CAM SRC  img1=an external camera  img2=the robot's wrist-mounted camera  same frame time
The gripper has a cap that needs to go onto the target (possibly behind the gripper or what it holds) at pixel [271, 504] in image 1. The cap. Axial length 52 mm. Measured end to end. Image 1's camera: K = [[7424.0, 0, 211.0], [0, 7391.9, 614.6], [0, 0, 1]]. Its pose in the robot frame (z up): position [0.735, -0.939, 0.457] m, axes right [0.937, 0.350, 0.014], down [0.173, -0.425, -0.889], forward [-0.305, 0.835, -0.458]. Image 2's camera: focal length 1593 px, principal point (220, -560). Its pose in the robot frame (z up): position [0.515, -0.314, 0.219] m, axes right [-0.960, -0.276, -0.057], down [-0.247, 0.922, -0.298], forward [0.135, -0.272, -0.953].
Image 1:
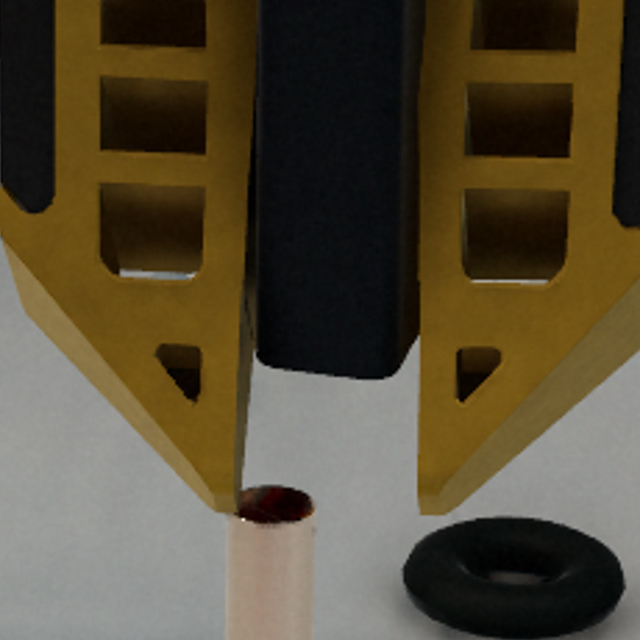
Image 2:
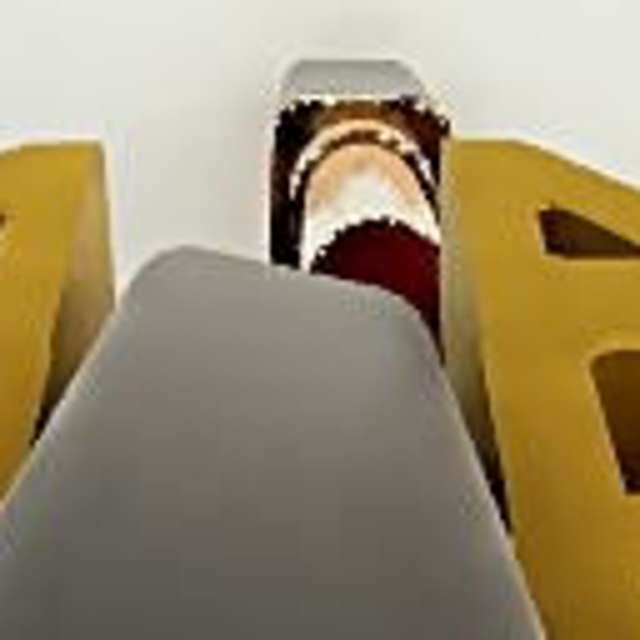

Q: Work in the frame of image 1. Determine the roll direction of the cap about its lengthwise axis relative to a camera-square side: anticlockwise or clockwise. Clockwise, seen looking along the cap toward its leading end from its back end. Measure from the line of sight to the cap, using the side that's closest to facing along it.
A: clockwise
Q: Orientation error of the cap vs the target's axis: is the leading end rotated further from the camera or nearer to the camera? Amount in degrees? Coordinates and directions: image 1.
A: 2 degrees further
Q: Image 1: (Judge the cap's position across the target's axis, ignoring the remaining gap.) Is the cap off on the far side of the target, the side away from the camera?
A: Yes
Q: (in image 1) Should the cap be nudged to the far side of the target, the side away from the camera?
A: No
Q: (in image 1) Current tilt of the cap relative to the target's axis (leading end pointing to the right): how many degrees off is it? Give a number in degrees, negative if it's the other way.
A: 1
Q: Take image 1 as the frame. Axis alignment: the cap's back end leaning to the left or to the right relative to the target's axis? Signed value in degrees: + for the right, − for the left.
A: -1
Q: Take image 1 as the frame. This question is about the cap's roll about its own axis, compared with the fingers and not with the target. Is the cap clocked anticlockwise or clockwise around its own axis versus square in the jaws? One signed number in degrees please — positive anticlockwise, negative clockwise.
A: -11
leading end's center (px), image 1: (338, 342)
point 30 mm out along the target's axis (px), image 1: (277, 238)
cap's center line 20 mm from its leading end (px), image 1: (340, 165)
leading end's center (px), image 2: (260, 443)
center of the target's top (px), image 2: (381, 304)
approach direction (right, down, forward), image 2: [0.06, 0.30, 0.95]
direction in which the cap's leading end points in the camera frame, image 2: [0.05, 0.33, 0.94]
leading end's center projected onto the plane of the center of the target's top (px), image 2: (270, 349)
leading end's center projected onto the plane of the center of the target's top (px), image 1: (335, 497)
